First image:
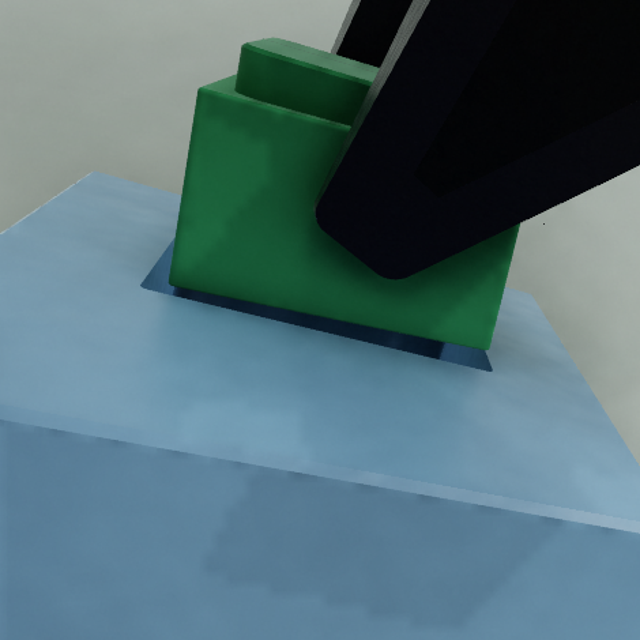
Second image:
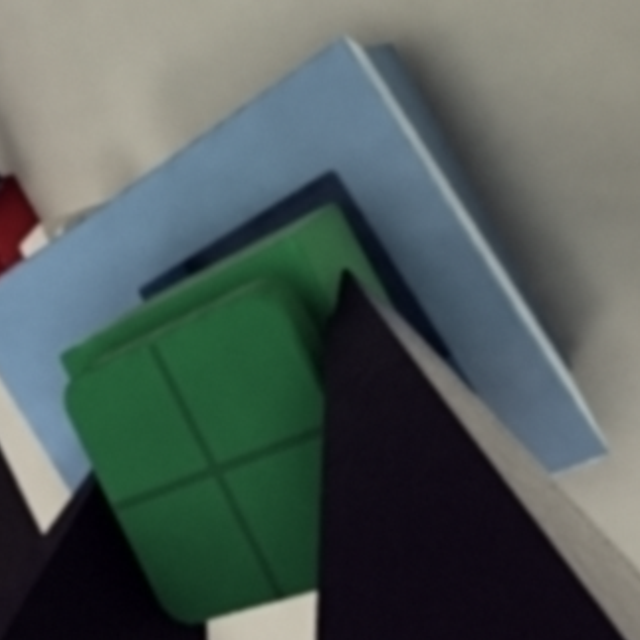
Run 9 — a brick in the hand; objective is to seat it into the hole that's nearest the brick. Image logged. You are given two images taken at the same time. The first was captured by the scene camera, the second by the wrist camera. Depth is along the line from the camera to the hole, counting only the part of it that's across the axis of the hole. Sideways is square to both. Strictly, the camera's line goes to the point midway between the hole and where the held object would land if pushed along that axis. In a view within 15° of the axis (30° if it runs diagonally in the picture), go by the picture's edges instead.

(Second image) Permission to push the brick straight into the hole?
No. Tilt the brick's tail end 3° right, pivoting on its leading end. Roll it 3° counterclockwise, as seen from its tail end. Move the brick 1.7 mm toward the camera. Then guide it straight in.
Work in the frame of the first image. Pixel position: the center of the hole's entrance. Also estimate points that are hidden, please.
(332, 288)
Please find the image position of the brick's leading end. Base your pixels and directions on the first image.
(346, 281)
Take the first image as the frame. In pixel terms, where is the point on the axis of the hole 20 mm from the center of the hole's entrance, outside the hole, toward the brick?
(376, 124)
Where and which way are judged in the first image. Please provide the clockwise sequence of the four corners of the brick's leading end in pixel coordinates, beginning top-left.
(223, 220), (472, 278), (490, 352), (166, 285)
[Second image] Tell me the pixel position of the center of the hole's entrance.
(295, 340)
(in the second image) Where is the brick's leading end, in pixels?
(290, 357)
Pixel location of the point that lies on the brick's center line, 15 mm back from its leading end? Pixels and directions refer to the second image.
(251, 417)
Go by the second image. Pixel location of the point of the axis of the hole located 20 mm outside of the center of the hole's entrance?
(248, 429)
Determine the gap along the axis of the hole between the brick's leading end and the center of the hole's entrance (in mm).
1.6 mm
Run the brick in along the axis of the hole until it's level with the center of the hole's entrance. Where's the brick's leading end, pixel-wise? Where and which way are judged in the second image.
(293, 351)
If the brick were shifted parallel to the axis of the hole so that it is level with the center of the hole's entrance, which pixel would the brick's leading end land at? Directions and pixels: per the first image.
(343, 293)
